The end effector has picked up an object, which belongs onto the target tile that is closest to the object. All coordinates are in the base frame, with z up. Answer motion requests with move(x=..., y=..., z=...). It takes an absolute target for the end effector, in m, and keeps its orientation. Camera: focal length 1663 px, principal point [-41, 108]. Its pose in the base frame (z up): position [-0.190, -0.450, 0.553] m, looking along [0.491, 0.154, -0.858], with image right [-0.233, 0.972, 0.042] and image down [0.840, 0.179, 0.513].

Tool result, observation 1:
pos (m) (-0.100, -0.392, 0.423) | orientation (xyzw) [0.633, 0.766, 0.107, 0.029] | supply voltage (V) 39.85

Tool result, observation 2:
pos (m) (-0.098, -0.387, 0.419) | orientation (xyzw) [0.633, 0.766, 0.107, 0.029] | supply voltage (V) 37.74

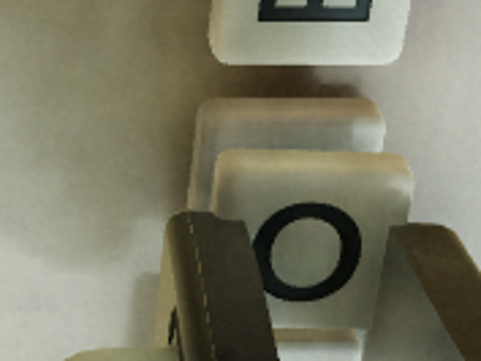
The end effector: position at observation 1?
(-0.100, -0.392, 0.423)
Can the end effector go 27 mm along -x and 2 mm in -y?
move(x=-0.125, y=-0.389, z=0.419)
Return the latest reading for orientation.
[0.633, 0.766, 0.107, 0.029]
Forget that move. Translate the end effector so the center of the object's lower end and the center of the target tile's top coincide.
move(x=-0.098, y=-0.387, z=0.413)
